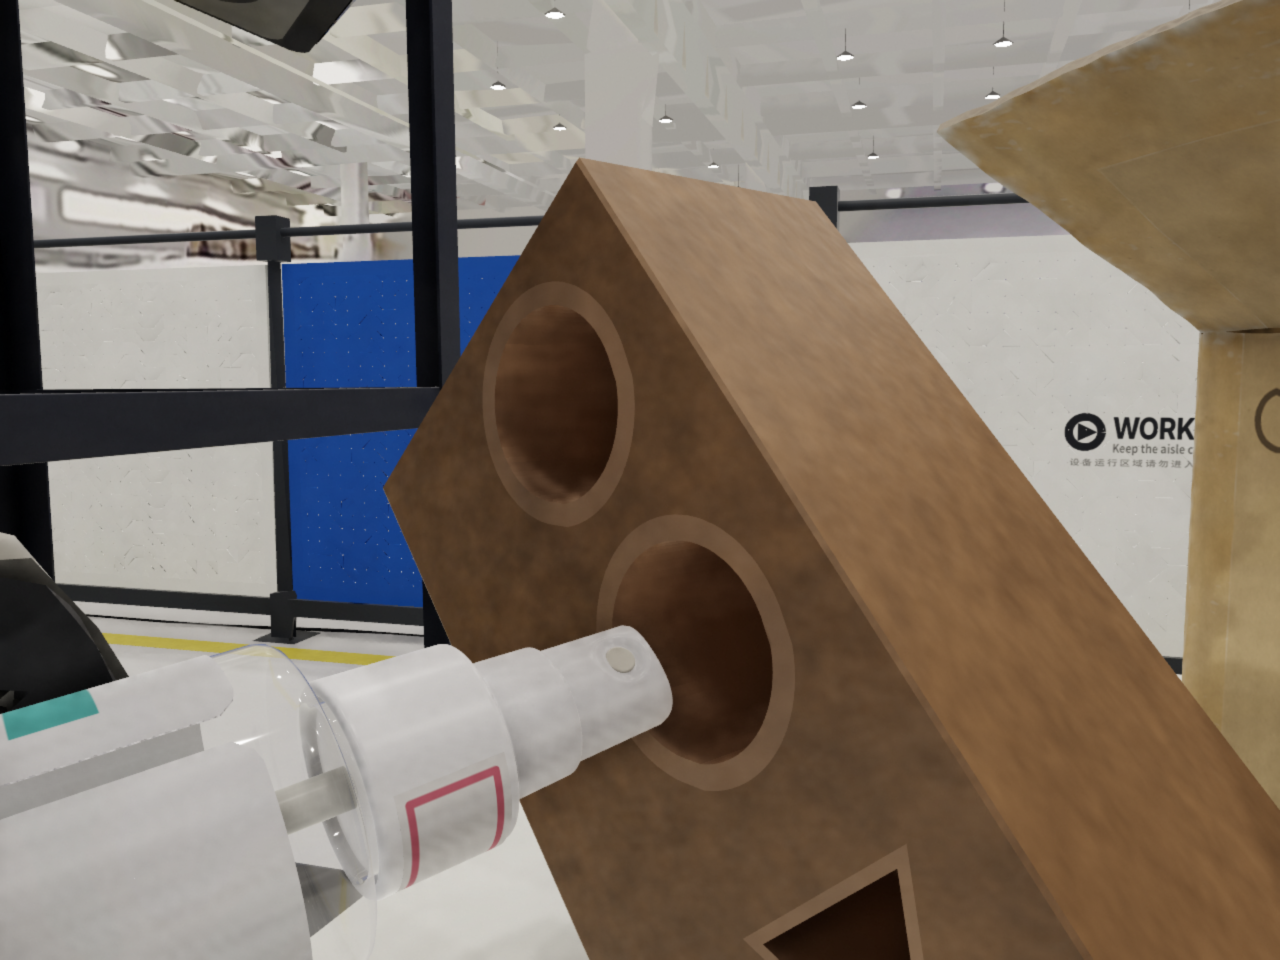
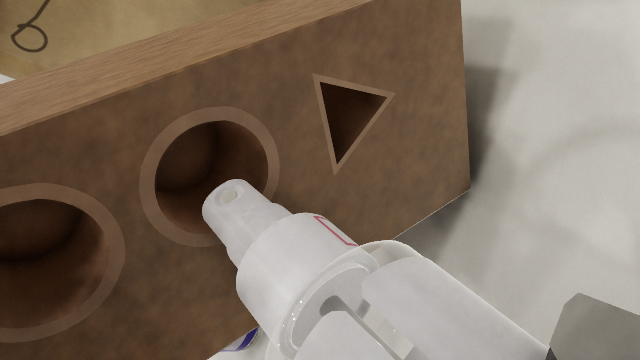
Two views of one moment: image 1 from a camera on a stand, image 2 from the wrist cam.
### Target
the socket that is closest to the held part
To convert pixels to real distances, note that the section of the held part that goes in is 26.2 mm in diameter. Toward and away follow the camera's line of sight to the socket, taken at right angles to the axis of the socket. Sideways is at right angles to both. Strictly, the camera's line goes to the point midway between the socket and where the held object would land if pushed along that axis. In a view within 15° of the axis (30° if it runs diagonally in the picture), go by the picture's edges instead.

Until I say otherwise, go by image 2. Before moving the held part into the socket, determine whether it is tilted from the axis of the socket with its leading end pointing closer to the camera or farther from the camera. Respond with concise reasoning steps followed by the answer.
Leading end at [226, 201]
50 mm back along its center line: [350, 327]
If it were straight, that would be at [339, 295]
The difference has a component of 32.4 px farther from the camera
At about 3.4 px/mm, that's 32.4 / 3.4 = 9.5 mm
Its back end leans asin(9.5 / 50) = 11° that way, so its leading end points closer to the camera
Answer: Closer
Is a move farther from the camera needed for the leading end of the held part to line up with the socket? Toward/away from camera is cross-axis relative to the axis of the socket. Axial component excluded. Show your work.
Image 2: leading end at [226, 201], socket at [215, 179]
Image 1: leading end at [643, 673], socket at [685, 651]
Let g be the gap along the axis, d the offset away from image 2's camera, and s the offset downward in image 2
s ≈ 2.7 mm
In image 2 it looks 6.0 mm out along the axis: 0.49 g + 0.87 d - 0.02 s = 6.0
In image 1 it looks 6.6 mm out along the axis: 0.73 g + 0.46 d + 0.51 s = 6.6
Solving: g = 4.3 mm, d = 4.5 mm
Answer: No
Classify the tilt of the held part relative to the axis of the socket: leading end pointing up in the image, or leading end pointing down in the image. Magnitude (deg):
Up, 4°
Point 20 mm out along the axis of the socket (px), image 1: [576, 679]
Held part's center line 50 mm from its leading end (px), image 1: [292, 808]
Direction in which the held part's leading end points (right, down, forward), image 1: [0.81, -0.21, 0.55]
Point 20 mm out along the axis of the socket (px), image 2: [249, 205]
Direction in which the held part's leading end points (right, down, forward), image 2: [-0.61, -0.46, 0.64]
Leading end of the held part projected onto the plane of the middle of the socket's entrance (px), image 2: [220, 196]
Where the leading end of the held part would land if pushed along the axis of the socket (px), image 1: [665, 667]
